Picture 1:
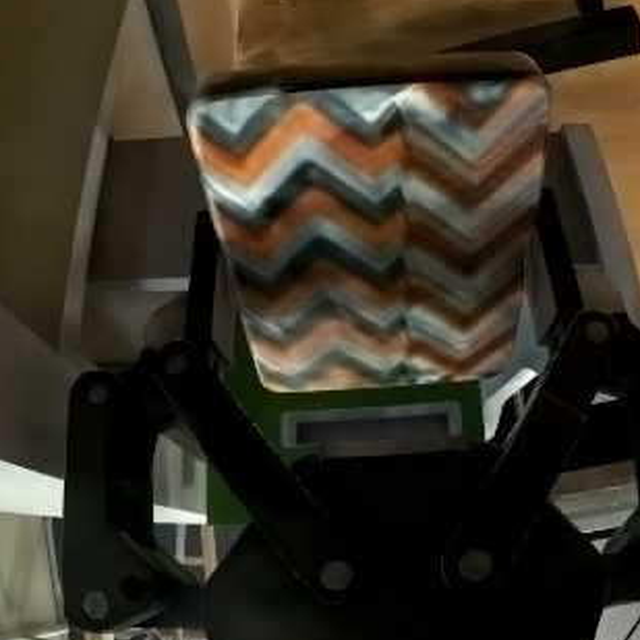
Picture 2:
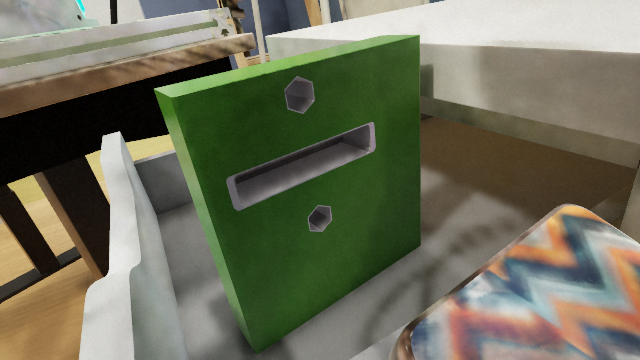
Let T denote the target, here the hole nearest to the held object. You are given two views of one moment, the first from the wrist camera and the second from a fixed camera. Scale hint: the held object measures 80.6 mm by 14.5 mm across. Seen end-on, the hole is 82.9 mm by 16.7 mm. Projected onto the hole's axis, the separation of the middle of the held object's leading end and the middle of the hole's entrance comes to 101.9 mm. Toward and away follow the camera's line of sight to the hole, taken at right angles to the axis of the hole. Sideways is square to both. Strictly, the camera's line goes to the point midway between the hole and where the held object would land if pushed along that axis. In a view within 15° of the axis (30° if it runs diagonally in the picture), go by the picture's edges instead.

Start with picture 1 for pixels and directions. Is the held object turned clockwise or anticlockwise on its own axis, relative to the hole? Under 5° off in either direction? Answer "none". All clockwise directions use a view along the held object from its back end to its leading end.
none
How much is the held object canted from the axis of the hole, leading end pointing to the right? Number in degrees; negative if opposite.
+0.5
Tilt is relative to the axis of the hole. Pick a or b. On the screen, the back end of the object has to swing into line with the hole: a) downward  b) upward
a
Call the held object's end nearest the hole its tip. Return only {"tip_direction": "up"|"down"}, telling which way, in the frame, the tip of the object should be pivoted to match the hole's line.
{"tip_direction": "up"}
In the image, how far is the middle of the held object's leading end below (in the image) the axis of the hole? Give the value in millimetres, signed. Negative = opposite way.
+0.3
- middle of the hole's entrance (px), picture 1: (371, 425)
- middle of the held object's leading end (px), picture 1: (385, 371)
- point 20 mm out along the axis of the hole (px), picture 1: (369, 417)
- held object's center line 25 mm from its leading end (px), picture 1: (382, 320)
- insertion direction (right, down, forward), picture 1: [0.08, 0.42, 0.90]
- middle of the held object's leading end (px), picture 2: (485, 266)
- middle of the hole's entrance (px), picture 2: (311, 162)
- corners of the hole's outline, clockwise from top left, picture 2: (233, 176), (369, 123), (371, 151), (241, 208)
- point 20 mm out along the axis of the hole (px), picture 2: (334, 173)
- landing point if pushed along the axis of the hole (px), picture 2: (297, 166)
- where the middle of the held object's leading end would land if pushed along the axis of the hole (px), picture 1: (388, 425)
